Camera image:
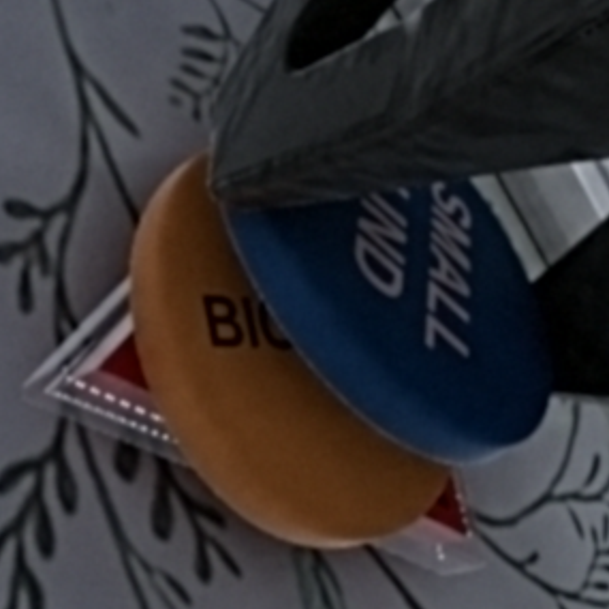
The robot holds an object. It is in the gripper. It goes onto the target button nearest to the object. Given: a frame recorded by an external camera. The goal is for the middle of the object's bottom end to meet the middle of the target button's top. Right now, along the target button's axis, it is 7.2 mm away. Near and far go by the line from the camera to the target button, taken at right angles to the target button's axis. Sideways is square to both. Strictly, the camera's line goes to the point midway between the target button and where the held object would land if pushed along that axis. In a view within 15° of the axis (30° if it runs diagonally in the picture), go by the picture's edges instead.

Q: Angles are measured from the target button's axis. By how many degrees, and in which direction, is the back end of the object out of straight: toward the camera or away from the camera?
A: 8°, away from the camera
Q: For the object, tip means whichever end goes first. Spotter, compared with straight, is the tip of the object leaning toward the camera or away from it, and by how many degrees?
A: Toward the camera, 8°
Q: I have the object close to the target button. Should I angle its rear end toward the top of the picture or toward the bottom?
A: Bottom
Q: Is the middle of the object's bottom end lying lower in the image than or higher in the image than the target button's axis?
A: higher
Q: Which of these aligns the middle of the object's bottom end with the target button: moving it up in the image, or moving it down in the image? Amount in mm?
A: down, 4.1 mm
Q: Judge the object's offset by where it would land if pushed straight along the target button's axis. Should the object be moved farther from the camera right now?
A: No
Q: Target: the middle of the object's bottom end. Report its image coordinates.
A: (380, 265)
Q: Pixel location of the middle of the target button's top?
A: (333, 327)
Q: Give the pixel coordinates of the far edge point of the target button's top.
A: (441, 276)
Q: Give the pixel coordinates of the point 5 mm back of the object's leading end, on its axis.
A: (412, 242)
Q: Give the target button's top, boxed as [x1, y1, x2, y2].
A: [158, 131, 468, 540]
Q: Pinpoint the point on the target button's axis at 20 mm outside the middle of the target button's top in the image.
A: (468, 269)
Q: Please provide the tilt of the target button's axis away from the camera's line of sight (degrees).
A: 50°
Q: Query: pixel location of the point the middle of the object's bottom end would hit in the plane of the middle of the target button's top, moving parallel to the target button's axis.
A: (335, 286)
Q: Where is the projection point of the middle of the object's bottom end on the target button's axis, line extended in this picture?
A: (379, 307)
